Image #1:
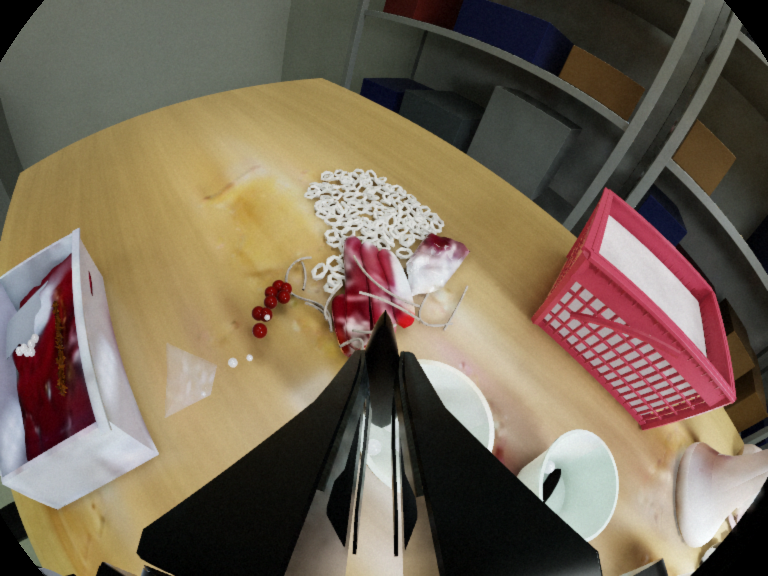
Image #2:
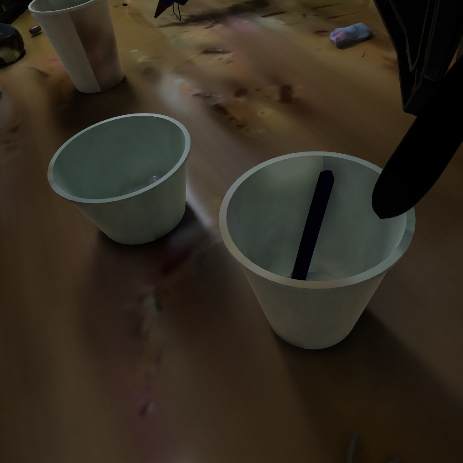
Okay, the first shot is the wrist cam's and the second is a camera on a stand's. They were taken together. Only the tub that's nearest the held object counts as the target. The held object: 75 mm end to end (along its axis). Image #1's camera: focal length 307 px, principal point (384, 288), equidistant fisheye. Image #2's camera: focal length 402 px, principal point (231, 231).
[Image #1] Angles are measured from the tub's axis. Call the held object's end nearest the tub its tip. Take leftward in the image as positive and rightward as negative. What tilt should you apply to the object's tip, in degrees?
12.8°
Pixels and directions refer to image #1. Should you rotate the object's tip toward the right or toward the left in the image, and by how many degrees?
Toward the left, 12.8°
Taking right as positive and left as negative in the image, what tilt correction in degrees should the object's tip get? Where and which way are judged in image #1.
-12.8°
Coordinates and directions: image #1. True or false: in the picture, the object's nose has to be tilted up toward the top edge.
True
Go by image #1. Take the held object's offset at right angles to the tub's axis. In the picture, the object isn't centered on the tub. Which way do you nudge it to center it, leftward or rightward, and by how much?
Rightward, 25 mm
